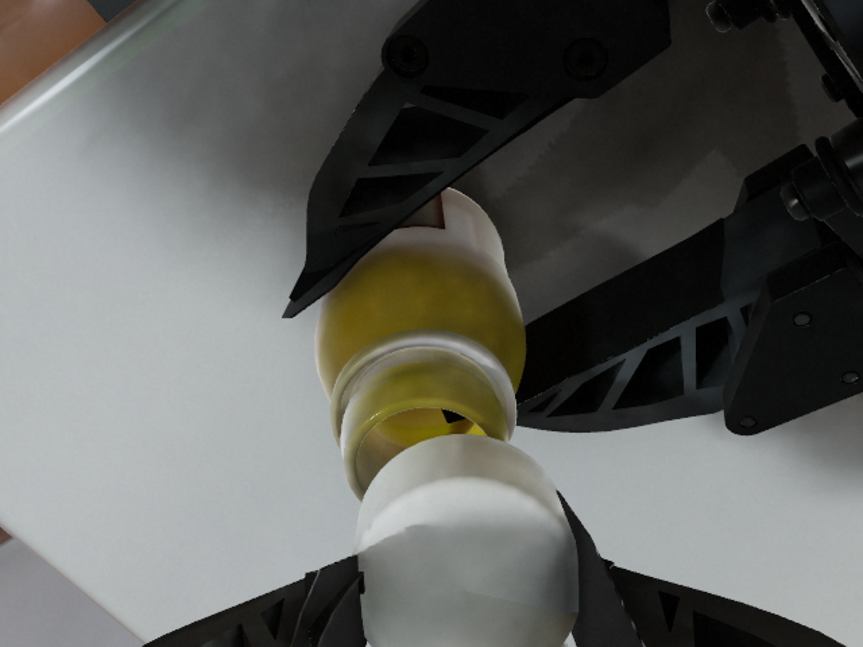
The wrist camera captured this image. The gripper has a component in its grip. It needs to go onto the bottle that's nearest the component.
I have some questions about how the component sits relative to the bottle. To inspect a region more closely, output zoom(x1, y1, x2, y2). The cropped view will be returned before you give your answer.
zoom(170, 187, 630, 647)
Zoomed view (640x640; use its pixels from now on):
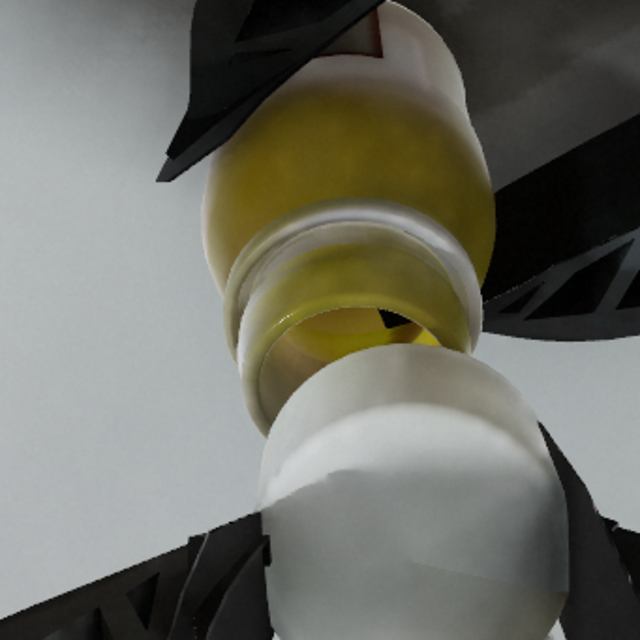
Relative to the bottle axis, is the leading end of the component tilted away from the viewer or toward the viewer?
Away
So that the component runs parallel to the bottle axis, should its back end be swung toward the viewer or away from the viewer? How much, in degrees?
16° away
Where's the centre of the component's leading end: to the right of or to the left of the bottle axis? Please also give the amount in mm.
4.2 mm right
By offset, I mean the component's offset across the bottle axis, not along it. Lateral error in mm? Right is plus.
4.2 mm
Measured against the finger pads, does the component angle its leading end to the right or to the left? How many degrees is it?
0°
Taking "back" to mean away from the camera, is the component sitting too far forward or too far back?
too far back
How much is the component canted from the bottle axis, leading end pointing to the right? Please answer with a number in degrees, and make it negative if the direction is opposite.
1
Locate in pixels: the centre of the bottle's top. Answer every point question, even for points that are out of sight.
(362, 396)
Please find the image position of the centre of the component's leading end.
(406, 480)
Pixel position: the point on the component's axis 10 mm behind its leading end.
(410, 527)
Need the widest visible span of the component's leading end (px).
291
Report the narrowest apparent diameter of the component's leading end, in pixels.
267
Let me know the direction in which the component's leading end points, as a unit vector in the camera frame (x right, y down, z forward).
[-0.01, -0.21, 0.98]
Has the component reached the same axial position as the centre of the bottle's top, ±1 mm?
No
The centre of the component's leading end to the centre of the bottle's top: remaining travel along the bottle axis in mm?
9.2 mm
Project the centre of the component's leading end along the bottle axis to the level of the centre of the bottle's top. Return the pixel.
(401, 423)
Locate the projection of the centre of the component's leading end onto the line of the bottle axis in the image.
(364, 451)
